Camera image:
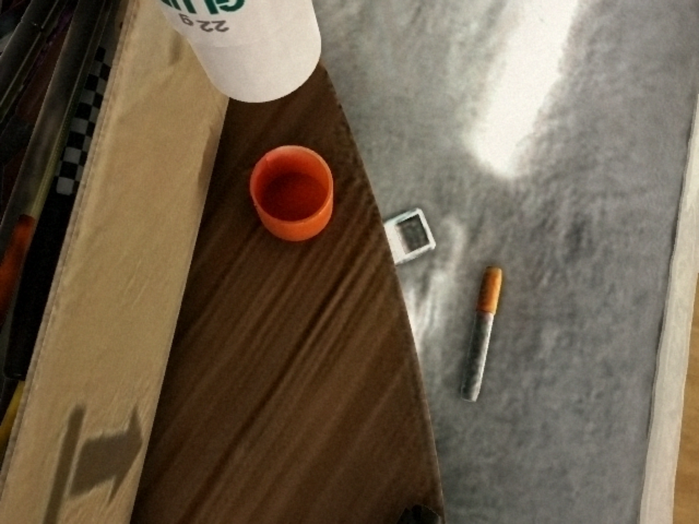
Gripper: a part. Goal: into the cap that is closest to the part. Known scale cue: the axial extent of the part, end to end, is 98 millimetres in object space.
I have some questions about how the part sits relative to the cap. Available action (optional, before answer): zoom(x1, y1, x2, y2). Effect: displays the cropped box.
zoom(90, 0, 430, 340)
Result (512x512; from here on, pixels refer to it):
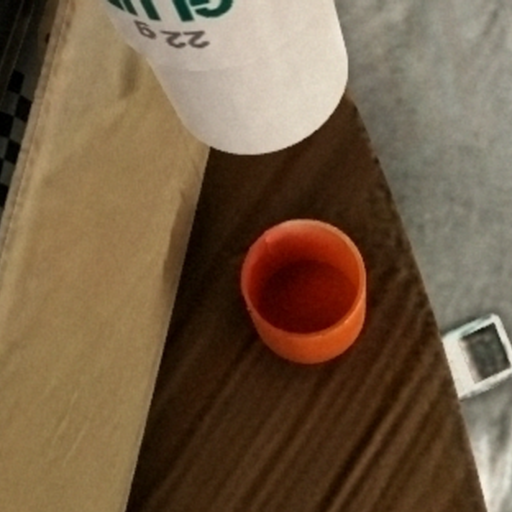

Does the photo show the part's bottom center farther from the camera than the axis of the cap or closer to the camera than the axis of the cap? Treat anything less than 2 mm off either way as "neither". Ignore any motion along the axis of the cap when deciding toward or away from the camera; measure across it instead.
neither

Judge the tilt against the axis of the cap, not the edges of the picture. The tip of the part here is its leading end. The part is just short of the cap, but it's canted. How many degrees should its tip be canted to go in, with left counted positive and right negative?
+6°

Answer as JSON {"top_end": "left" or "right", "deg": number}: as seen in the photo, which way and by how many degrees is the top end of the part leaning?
{"top_end": "left", "deg": 6}

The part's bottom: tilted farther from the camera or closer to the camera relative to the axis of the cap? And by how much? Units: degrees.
closer, 10°

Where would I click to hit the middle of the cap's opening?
(302, 278)

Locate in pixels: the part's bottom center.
(259, 75)

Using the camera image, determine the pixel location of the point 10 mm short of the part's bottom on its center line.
(239, 25)

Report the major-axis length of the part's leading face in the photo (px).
181 px

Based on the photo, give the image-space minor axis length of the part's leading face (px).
149 px

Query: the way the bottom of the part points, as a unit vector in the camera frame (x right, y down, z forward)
[0.12, 0.32, 0.94]

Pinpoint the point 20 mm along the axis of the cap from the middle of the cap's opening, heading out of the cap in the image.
(296, 246)

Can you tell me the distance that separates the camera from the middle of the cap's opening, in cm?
22.4 cm

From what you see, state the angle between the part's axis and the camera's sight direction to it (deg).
38°

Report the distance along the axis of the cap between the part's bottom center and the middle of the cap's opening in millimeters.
86.8 mm

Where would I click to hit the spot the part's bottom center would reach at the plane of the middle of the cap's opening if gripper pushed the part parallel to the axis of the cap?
(301, 277)
